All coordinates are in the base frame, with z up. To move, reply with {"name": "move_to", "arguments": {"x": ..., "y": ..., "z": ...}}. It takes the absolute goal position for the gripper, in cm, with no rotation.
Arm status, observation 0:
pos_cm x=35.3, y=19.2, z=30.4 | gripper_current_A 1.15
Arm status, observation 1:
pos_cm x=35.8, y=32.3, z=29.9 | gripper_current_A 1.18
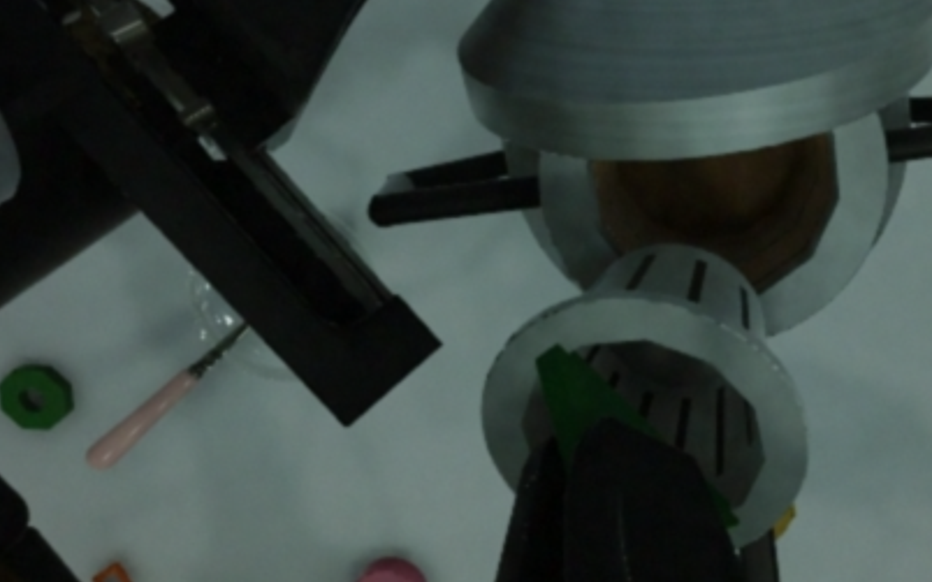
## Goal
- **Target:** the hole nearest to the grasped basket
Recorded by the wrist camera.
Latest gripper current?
1.18 A

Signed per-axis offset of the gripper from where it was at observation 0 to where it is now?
x=0.5, y=13.1, z=-0.5

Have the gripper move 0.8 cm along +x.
{"name": "move_to", "arguments": {"x": 36.6, "y": 32.3, "z": 29.9}}
